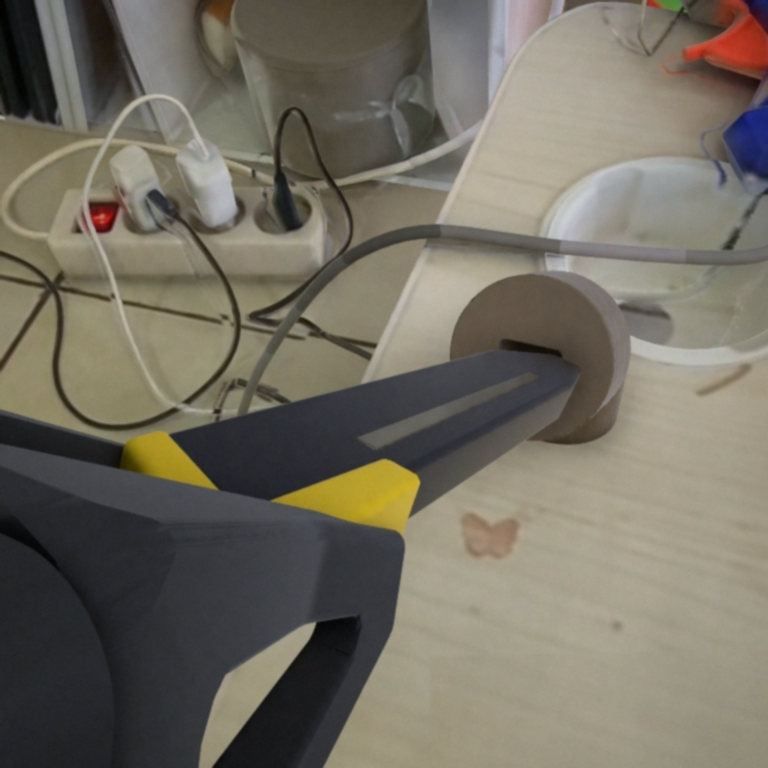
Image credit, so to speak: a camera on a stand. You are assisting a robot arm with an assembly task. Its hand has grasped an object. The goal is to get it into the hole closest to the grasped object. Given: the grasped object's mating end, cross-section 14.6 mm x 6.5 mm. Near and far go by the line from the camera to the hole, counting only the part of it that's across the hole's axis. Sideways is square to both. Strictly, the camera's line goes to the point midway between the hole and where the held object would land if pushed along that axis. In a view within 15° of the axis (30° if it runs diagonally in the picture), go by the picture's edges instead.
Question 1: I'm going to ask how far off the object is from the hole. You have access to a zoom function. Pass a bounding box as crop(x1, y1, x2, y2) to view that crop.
crop(450, 240, 690, 480)
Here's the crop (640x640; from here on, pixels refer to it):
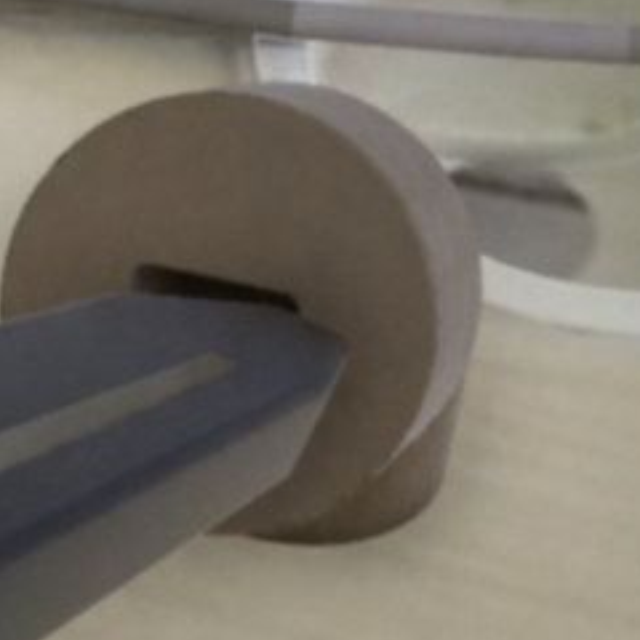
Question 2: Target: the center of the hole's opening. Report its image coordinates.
[209, 317]
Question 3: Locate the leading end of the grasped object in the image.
[307, 336]
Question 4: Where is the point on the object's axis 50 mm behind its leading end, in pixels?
[72, 440]
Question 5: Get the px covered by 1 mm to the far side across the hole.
10.9
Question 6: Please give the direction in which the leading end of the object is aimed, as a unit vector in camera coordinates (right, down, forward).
[0.49, -0.16, 0.86]
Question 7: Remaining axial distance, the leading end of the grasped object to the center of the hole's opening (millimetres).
2.1 mm
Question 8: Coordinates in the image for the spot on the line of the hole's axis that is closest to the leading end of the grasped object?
[203, 320]
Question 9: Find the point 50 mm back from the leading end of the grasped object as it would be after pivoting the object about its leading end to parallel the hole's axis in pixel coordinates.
[139, 435]
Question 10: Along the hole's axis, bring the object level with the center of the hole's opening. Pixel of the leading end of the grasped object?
[312, 333]
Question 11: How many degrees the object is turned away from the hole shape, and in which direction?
10° clockwise
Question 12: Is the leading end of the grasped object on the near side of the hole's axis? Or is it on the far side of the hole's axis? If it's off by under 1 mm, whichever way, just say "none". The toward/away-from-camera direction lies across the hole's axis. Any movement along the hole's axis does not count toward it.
Near side
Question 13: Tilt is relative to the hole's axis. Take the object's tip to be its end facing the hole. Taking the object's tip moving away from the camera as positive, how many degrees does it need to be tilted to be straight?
5°
